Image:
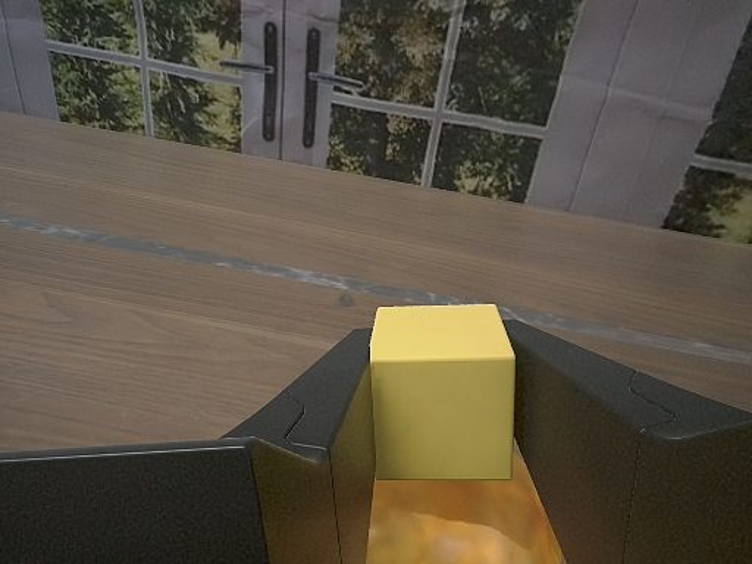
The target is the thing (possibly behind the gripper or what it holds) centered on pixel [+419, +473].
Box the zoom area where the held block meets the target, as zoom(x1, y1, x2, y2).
zoom(290, 250, 600, 560)
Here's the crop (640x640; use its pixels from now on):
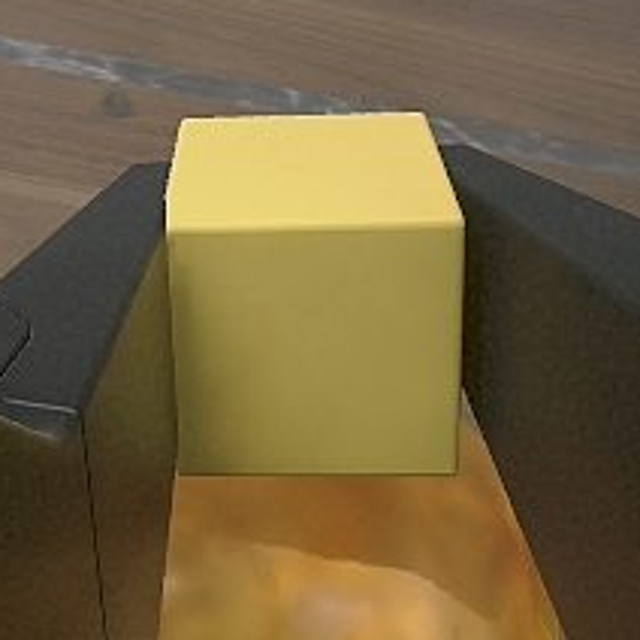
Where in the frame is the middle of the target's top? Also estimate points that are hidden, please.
(268, 461)
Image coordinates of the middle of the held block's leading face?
(311, 395)
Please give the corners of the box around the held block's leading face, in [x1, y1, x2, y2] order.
[175, 326, 460, 480]
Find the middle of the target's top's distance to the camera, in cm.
11.6 cm
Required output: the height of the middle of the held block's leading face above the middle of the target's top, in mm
7 mm
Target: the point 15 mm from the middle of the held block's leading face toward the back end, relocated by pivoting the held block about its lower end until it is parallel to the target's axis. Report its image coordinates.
(342, 274)
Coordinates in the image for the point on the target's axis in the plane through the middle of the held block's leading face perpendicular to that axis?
(280, 410)
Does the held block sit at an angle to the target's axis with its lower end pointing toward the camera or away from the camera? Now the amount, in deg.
Toward, 7.3°
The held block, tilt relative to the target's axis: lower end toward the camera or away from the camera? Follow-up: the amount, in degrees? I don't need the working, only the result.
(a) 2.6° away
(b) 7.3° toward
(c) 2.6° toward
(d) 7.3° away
b
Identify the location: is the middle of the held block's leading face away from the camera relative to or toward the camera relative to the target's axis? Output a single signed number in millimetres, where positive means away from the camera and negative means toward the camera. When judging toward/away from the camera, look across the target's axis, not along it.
3
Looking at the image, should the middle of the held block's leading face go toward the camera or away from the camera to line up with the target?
Toward
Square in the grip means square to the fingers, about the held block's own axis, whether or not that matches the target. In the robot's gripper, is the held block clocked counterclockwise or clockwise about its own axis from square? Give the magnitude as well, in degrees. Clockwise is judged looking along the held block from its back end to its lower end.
Clockwise, 5.2°
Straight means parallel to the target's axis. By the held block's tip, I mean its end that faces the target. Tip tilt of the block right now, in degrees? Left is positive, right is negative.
-13.4°
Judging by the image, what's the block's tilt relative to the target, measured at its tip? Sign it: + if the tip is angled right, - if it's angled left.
13.4°
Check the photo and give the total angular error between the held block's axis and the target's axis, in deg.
15.2°
